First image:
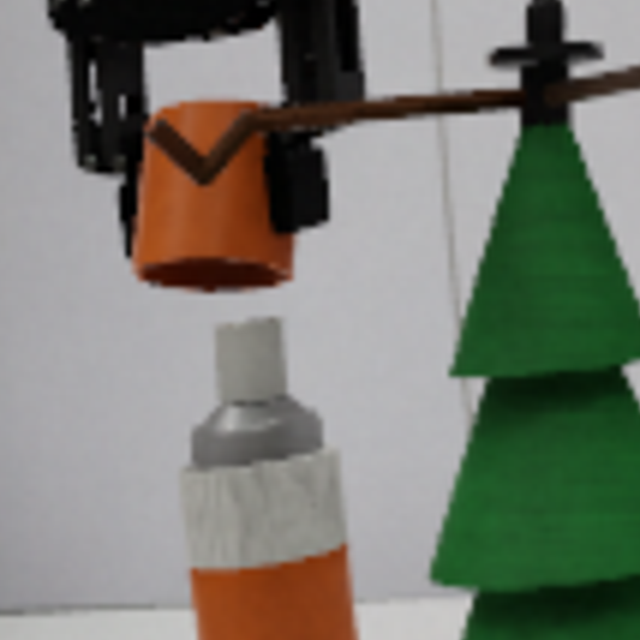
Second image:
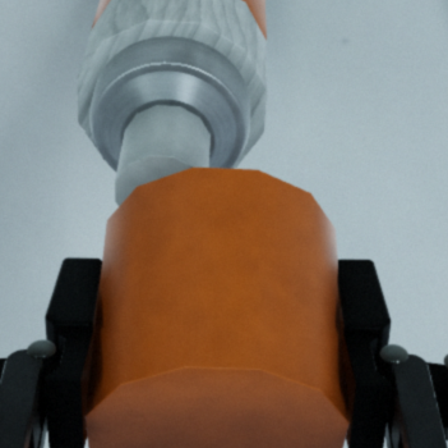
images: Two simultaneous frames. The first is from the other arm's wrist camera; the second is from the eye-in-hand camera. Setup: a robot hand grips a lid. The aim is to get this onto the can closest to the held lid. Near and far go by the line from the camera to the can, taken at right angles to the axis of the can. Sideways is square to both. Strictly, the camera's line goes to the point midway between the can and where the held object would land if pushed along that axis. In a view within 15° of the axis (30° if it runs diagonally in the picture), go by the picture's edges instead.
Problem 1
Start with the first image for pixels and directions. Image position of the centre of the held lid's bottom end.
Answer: (213, 276)
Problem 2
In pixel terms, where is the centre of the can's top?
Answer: (248, 321)
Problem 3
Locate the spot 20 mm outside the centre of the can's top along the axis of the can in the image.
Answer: (243, 241)
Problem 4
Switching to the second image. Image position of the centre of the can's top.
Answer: (160, 194)
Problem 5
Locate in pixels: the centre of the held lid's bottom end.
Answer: (220, 242)
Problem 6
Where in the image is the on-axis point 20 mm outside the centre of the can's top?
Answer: (152, 258)
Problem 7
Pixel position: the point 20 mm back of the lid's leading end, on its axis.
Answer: (218, 333)
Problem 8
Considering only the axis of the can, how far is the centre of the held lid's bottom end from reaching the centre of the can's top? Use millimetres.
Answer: 12 mm
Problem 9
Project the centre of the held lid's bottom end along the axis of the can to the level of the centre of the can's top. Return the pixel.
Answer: (222, 204)
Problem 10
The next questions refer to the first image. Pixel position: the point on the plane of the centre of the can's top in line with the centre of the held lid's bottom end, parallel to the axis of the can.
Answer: (215, 324)
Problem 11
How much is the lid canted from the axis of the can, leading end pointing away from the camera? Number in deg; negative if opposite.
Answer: -12
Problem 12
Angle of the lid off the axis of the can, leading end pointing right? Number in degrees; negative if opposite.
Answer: -8
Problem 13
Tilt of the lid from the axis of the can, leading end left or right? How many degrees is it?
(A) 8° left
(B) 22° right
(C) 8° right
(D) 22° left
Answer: A
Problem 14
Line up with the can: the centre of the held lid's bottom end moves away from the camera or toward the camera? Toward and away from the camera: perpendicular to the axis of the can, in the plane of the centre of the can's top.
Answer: toward
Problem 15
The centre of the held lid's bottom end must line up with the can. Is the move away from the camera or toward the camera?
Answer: toward
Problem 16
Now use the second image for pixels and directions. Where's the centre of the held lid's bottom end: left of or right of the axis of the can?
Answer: right
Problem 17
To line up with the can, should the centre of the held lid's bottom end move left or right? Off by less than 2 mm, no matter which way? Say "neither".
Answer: left
